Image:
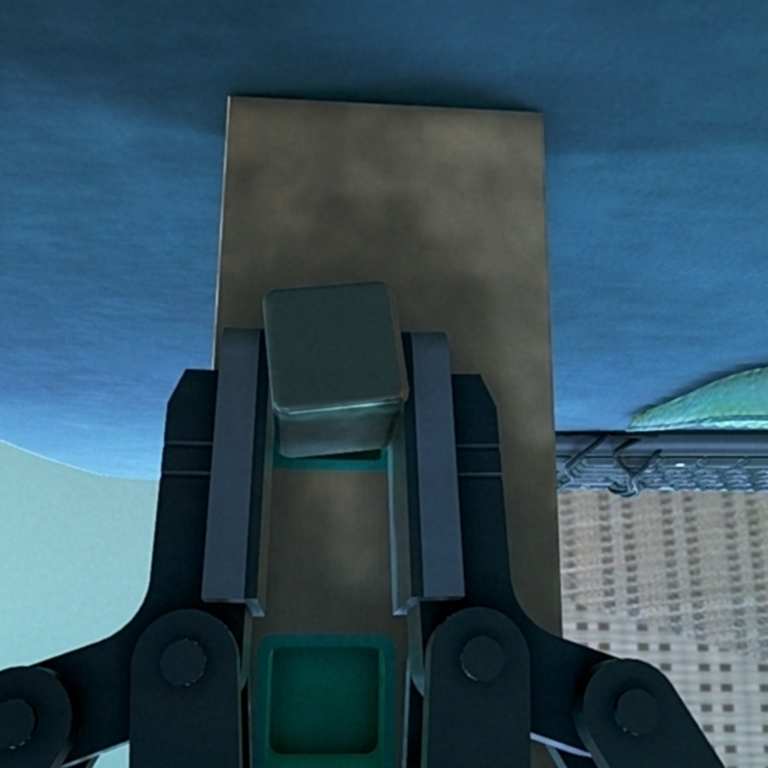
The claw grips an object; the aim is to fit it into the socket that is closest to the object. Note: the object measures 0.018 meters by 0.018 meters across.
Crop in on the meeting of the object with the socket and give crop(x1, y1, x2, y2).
crop(170, 250, 410, 490)
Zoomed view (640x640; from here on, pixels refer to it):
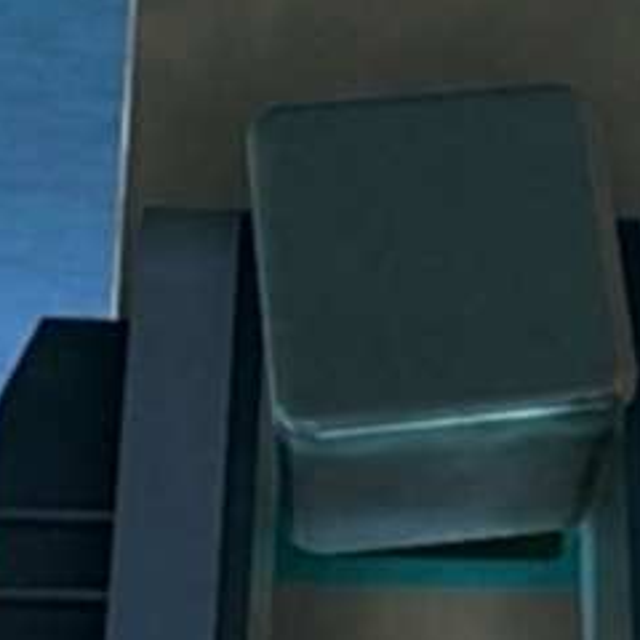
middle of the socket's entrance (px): (435, 414)
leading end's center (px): (427, 400)
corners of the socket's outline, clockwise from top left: (295, 270), (581, 279), (578, 562), (283, 555)
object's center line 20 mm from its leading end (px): (438, 270)
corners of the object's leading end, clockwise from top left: (261, 273), (557, 248), (597, 530), (288, 562)
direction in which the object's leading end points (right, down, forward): [-0.09, 0.35, 0.93]
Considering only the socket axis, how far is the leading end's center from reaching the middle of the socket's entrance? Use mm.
Unclear from nearly end-on: about 10 to 25 mm. A look from the side would settle it.
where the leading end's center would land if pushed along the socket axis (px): (423, 447)
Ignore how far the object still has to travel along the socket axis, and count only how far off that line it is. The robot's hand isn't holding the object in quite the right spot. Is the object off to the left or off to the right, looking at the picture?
It's off to the left.
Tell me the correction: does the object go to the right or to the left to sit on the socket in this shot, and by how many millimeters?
To the right, 0.7 millimeters
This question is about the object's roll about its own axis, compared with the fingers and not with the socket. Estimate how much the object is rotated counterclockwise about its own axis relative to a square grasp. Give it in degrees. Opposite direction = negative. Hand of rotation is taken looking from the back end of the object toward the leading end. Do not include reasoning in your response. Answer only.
7
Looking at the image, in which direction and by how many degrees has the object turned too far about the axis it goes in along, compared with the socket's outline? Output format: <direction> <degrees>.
counterclockwise 8
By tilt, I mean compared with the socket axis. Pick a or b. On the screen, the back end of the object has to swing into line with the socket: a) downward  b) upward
a
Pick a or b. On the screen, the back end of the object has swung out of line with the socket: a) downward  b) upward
b
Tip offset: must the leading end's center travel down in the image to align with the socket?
no
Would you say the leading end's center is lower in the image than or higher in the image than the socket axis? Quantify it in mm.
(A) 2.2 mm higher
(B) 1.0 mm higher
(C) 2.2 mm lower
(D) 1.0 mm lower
C
